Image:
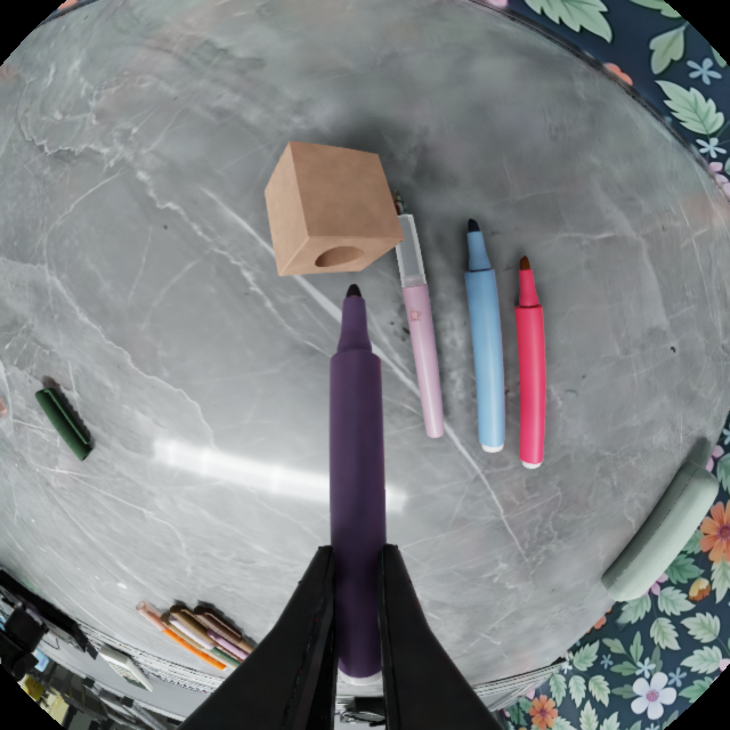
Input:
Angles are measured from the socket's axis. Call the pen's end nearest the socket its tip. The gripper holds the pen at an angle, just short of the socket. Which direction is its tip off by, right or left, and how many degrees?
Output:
Right, 11 degrees
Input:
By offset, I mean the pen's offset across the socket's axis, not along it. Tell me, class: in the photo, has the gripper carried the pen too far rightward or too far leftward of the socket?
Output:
It has carried it too far rightward.
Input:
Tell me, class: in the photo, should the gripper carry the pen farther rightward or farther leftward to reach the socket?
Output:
It should carry it farther leftward.
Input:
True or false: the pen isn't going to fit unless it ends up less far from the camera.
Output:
False
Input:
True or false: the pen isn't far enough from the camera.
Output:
True
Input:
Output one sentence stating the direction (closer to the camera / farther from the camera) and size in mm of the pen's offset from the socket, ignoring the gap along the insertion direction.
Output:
The pen is 2.8 mm closer to the camera.
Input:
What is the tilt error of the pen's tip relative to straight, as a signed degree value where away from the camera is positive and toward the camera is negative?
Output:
+18°
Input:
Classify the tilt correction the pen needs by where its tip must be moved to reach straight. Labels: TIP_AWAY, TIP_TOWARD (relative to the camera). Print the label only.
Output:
TIP_TOWARD
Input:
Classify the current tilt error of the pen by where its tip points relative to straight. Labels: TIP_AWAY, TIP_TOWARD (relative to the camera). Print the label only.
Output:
TIP_AWAY
